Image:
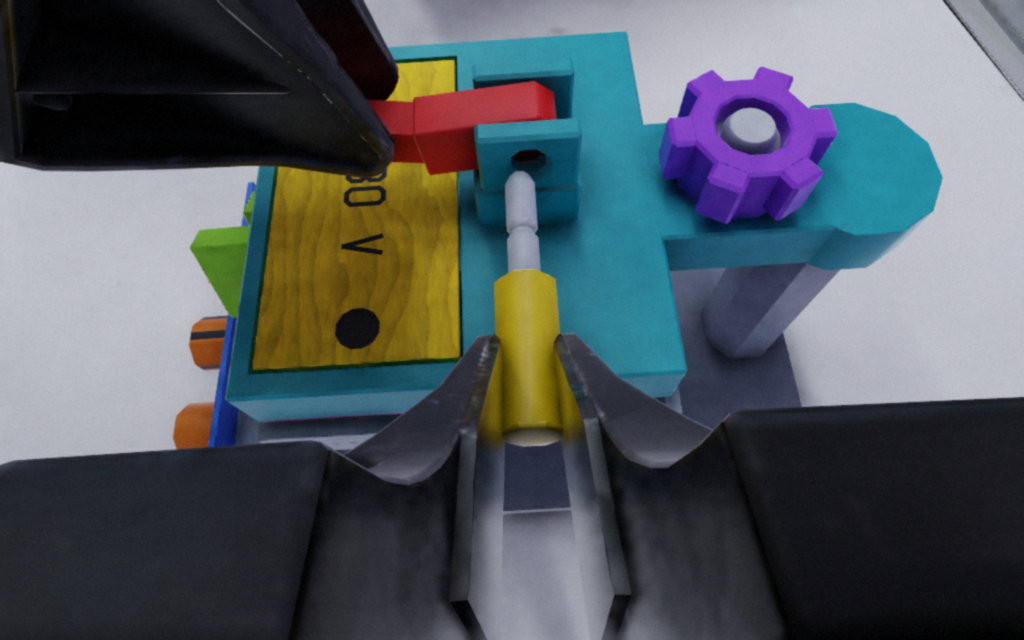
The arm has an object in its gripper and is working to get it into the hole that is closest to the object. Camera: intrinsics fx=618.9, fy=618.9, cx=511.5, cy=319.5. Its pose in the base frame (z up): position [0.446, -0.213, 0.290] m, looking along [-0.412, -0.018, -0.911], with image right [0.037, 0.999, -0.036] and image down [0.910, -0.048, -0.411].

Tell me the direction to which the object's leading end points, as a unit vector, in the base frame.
[-1.00, 0.00, -0.04]
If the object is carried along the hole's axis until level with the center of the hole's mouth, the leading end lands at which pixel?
(518, 166)
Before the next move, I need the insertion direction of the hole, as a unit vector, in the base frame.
[-1.00, 0.00, 0.01]
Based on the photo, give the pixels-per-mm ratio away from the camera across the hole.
2.3
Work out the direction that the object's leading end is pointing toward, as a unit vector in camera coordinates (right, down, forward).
[-0.04, -0.89, 0.45]
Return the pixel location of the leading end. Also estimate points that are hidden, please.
(519, 176)
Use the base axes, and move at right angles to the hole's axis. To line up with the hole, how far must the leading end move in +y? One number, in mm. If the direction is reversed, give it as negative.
2.9
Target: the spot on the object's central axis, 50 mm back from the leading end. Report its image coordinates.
(528, 343)
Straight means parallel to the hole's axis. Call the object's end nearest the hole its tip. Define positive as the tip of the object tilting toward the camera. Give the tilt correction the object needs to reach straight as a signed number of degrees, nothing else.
3
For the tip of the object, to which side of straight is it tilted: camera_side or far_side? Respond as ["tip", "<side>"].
["tip", "far_side"]
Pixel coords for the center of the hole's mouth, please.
(529, 164)
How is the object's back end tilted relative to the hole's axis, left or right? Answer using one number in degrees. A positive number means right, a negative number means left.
0
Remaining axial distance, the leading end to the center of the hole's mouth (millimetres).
3.5 mm
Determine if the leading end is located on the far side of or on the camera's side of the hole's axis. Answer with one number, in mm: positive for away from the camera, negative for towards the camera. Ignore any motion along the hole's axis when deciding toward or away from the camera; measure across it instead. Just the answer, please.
0.4
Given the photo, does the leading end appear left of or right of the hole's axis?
left
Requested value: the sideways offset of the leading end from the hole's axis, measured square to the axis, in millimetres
2.9 mm
